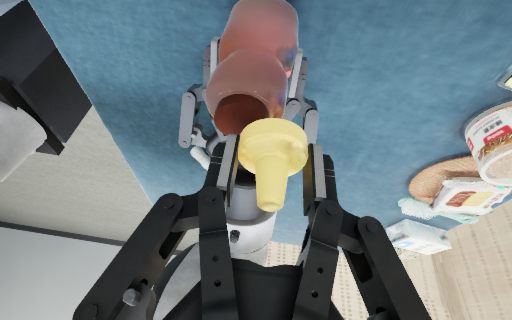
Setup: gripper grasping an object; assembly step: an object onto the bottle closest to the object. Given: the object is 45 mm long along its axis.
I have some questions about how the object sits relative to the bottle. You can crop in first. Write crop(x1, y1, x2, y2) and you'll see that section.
crop(200, 60, 400, 260)
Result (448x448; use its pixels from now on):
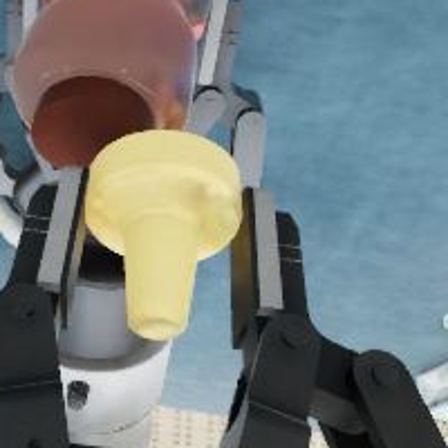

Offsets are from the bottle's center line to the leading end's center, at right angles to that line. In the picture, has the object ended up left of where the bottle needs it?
No

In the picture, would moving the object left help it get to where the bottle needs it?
Yes

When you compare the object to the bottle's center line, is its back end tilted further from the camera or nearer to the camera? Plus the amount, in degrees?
1° nearer

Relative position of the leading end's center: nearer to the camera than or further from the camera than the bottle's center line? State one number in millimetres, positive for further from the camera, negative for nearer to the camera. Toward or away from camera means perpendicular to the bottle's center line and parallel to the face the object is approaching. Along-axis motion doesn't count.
-5.8

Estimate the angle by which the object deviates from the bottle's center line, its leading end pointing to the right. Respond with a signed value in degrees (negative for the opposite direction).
-3

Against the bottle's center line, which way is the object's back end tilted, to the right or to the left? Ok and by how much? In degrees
3° right
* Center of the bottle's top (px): (91, 143)
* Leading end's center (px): (164, 183)
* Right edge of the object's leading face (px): (238, 193)
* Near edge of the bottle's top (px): (95, 98)
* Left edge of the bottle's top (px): (30, 132)
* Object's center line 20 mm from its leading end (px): (160, 242)
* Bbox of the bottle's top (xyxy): [31, 97, 152, 182]
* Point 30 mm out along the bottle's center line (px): (72, 225)
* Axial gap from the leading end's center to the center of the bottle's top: 14.6 mm
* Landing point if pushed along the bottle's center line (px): (169, 144)
